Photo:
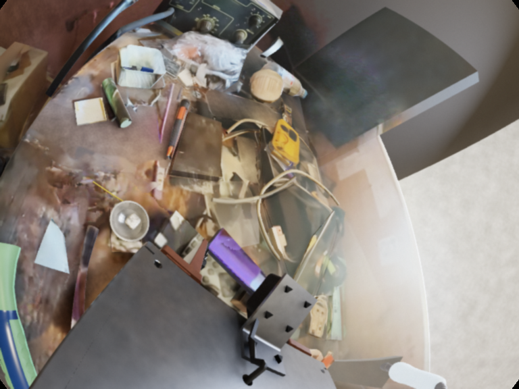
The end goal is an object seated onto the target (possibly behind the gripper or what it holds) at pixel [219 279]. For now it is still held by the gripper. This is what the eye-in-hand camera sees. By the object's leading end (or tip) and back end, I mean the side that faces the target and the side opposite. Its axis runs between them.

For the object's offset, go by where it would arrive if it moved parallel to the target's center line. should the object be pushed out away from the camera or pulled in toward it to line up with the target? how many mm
pulled in toward the camera, 4.0 mm

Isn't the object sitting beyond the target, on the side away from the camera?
Yes

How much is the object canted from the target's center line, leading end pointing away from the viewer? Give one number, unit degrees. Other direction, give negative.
5

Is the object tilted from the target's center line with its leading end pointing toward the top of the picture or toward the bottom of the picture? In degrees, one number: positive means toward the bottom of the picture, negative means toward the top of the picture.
0
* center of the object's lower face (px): (236, 265)
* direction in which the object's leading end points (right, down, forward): [-0.62, 0.37, 0.69]
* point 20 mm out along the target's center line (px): (232, 277)
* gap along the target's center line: 24.2 mm
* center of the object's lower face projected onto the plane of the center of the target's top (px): (221, 268)
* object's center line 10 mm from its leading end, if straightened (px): (243, 263)
